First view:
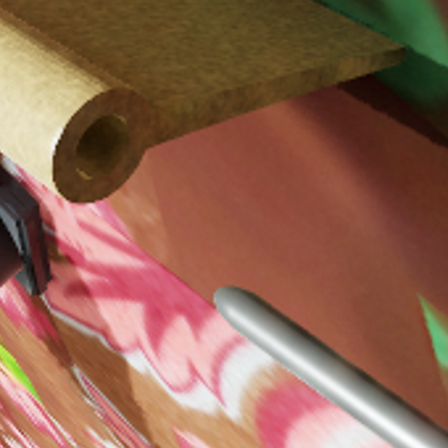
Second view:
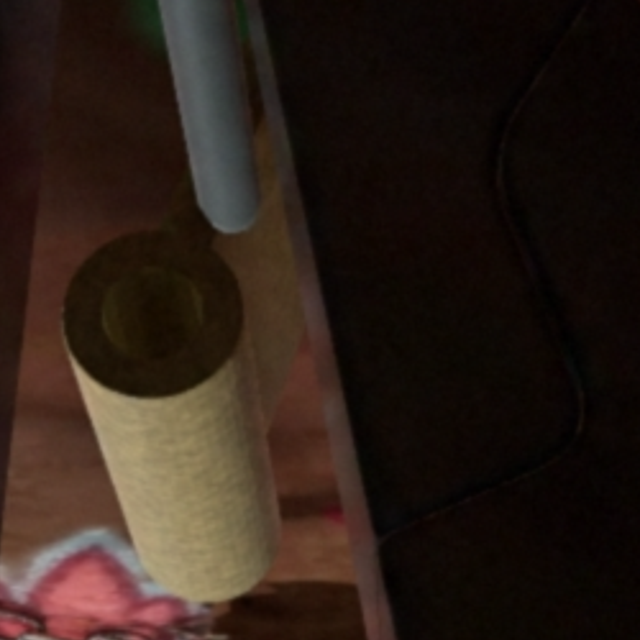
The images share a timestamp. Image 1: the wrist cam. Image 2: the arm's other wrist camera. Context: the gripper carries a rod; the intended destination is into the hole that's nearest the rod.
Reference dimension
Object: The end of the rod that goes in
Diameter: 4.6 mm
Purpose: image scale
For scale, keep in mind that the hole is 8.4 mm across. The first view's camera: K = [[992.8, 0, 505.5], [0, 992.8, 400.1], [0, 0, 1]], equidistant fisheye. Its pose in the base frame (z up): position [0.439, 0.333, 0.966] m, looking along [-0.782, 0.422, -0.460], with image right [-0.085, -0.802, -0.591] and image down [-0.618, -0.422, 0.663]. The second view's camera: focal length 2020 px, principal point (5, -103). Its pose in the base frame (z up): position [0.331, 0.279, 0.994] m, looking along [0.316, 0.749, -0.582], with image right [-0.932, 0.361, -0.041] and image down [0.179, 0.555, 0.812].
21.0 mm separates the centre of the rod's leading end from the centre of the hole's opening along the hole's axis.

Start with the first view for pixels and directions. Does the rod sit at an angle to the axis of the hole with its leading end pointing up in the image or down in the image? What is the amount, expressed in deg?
up, 0.3 degrees
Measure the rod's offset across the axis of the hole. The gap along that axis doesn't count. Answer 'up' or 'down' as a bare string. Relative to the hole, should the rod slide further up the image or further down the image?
up
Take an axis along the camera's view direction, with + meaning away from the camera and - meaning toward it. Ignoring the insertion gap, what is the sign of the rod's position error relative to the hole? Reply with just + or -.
+
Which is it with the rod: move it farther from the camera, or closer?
Move it closer to the camera, 6.3 mm.
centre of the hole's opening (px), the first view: (102, 147)
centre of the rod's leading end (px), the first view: (218, 292)
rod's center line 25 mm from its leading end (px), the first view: (389, 417)
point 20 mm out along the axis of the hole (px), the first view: (217, 225)
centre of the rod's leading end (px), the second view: (234, 220)
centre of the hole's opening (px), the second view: (152, 312)
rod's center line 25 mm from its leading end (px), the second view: (203, 41)
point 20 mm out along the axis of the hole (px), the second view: (123, 199)
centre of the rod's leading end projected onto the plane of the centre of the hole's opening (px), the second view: (253, 338)
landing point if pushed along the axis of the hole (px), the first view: (102, 207)
